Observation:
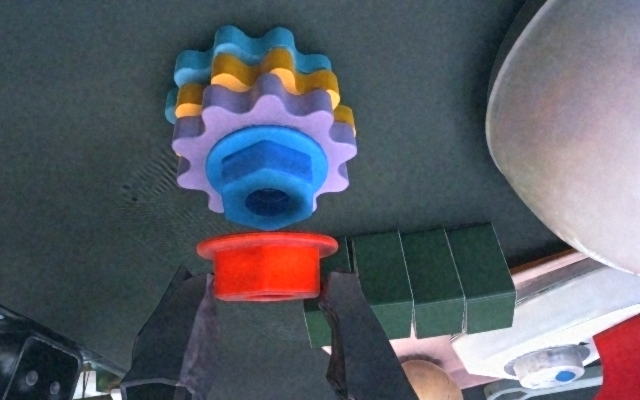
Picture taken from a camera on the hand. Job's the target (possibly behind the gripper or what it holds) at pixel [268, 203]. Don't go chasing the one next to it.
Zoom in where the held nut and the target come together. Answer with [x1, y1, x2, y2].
[120, 140, 380, 400]
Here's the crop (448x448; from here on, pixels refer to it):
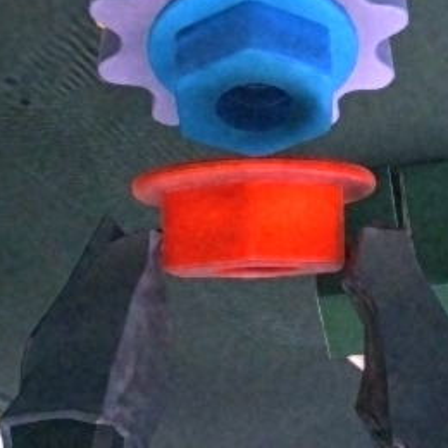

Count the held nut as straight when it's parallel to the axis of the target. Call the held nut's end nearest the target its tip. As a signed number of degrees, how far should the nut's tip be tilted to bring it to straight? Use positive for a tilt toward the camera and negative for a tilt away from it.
-24°

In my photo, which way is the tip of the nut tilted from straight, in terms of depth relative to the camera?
Toward the camera

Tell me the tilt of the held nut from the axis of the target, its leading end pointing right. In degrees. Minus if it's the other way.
0

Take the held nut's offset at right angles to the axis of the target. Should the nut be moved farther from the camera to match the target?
Yes

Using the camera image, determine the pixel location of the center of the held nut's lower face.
(255, 179)

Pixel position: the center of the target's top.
(255, 109)

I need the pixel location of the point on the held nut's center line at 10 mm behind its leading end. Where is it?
(256, 249)

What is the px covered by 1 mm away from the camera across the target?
4.0

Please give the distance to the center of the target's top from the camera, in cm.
13.6 cm

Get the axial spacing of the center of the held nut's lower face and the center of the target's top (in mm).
14 mm

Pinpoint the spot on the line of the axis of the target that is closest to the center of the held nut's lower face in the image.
(257, 186)

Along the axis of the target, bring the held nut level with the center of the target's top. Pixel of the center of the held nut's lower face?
(254, 102)
